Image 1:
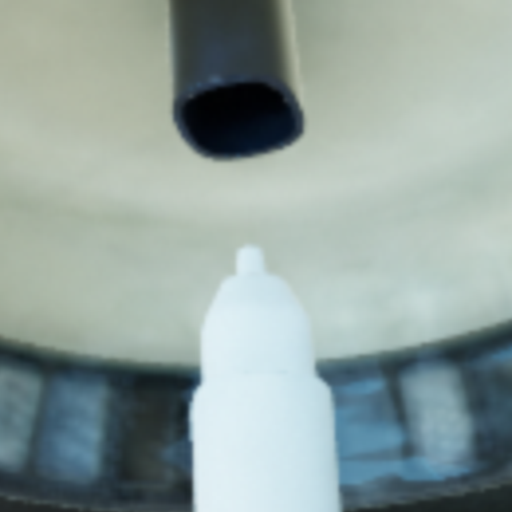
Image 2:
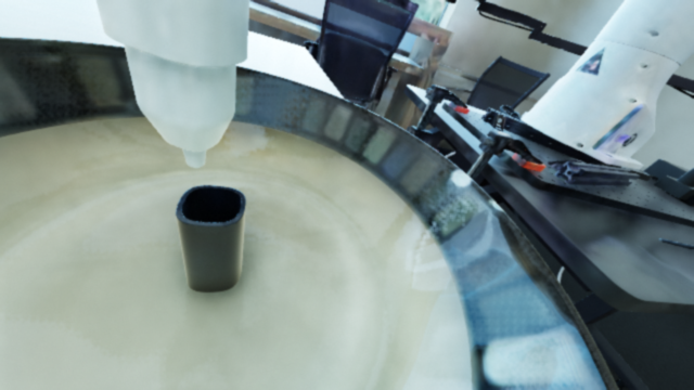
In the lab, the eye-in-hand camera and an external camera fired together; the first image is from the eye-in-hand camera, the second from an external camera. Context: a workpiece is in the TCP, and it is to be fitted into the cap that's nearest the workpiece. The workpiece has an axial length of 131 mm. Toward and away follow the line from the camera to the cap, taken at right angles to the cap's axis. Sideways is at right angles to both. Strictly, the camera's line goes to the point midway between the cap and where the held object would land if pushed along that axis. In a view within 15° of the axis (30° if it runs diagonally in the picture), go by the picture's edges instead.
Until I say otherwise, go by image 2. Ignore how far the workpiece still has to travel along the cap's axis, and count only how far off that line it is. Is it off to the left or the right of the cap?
left

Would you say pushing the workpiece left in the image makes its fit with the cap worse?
Yes

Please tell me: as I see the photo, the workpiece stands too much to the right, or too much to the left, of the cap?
Too much to the left

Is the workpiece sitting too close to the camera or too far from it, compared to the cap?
Too close

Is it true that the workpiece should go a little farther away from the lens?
Yes

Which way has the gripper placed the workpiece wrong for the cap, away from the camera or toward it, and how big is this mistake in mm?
Toward the camera, 6.1 mm.
